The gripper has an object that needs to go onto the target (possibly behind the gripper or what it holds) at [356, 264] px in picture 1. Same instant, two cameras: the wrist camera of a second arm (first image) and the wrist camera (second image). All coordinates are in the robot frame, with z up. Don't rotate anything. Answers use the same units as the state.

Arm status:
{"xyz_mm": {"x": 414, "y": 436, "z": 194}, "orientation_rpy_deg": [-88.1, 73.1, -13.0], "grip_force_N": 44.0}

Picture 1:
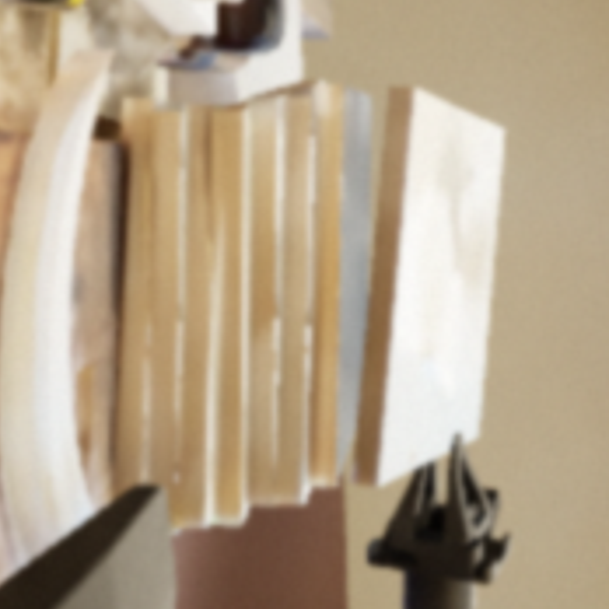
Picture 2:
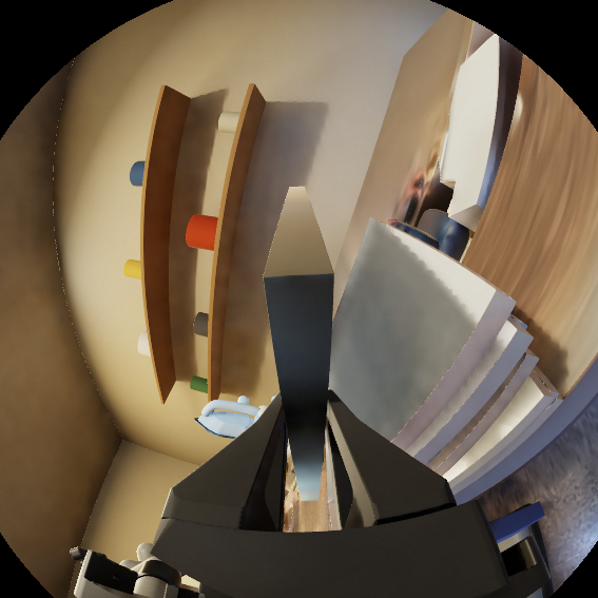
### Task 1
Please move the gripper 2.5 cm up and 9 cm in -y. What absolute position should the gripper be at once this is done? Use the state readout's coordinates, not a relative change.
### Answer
{"x": 414, "y": 346, "z": 219}
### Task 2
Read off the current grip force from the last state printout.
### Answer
44.0 N
